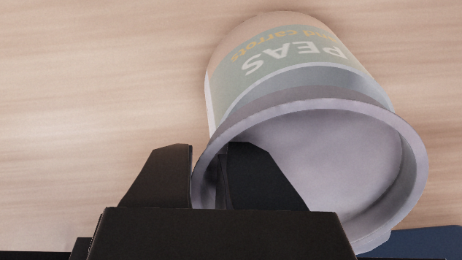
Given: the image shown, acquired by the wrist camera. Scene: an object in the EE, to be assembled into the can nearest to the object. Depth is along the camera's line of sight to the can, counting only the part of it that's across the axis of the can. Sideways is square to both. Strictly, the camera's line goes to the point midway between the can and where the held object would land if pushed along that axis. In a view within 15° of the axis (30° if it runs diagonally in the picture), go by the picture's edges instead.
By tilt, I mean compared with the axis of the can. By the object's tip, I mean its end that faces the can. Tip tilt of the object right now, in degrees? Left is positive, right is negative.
-7.3°
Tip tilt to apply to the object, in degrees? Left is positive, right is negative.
+7.3°
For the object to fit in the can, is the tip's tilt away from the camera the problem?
No
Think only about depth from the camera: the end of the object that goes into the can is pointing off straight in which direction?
Toward the camera
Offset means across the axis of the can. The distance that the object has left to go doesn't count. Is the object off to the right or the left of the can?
It's off to the left.
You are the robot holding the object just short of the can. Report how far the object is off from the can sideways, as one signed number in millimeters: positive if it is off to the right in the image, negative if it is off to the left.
-3 mm
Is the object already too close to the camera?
Yes
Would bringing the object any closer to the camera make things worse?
Yes
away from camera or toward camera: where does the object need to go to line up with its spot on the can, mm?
away from camera, 7 mm
